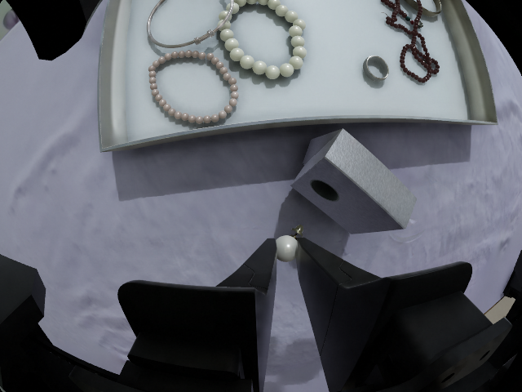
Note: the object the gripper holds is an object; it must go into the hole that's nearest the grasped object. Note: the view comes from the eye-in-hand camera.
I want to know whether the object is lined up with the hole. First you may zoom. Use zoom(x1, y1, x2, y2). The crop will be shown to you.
zoom(240, 160, 390, 310)
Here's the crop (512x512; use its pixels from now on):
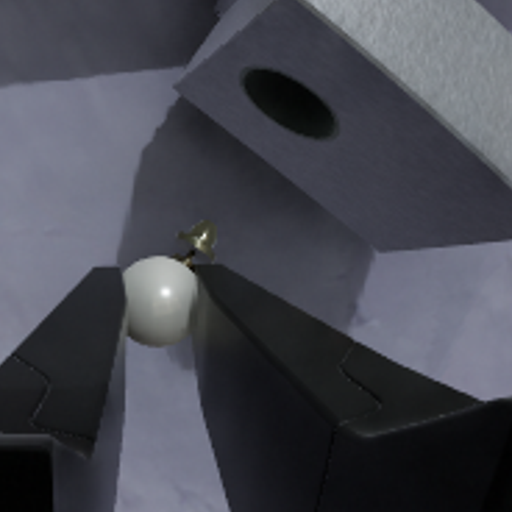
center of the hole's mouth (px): (288, 104)
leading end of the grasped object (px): (212, 223)
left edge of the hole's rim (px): (243, 76)
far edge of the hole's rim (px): (277, 122)
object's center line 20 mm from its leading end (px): (134, 336)
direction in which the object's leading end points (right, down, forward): [0.58, -0.77, 0.26]
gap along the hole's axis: 23.8 mm
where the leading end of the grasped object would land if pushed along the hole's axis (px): (292, 98)
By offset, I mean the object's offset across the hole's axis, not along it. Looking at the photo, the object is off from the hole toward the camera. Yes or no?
Yes
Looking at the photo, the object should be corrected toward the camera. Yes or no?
No
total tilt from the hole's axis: 0°
